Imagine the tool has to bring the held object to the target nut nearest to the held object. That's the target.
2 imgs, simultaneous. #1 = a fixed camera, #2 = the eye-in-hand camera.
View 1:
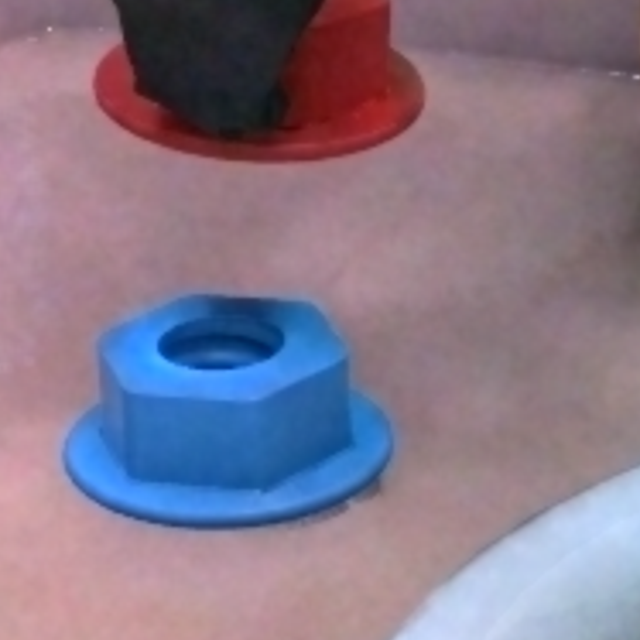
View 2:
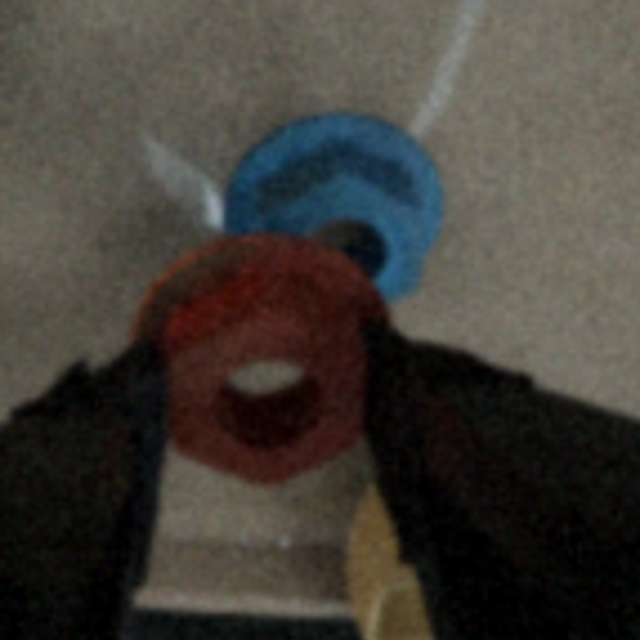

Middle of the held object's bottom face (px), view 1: (258, 98)
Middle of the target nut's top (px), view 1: (221, 341)
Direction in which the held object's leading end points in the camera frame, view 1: [-0.01, 0.91, 0.42]
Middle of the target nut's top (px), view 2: (343, 256)
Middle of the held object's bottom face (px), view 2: (261, 345)
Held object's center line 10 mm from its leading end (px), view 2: (266, 390)
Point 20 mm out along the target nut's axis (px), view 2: (360, 342)
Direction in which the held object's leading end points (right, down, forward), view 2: [0.02, -0.55, 0.83]
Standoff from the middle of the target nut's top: 22 mm
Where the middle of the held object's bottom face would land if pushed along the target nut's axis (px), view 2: (252, 251)
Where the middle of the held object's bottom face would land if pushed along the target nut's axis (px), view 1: (269, 289)
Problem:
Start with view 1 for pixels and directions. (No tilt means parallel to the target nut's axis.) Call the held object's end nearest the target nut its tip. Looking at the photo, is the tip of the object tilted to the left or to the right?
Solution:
To the left.
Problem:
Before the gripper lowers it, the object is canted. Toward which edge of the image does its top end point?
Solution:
Right
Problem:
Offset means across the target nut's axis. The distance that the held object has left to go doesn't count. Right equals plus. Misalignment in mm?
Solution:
5 mm
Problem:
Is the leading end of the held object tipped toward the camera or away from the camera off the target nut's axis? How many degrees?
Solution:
Away, 1.7°
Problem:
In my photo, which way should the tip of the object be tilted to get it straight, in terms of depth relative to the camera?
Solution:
Toward the camera
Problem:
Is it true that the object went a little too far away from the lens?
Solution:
Yes
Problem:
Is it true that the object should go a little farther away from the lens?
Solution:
No
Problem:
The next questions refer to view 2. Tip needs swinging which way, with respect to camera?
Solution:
Toward the camera.
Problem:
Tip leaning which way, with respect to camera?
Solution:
Away from the camera.
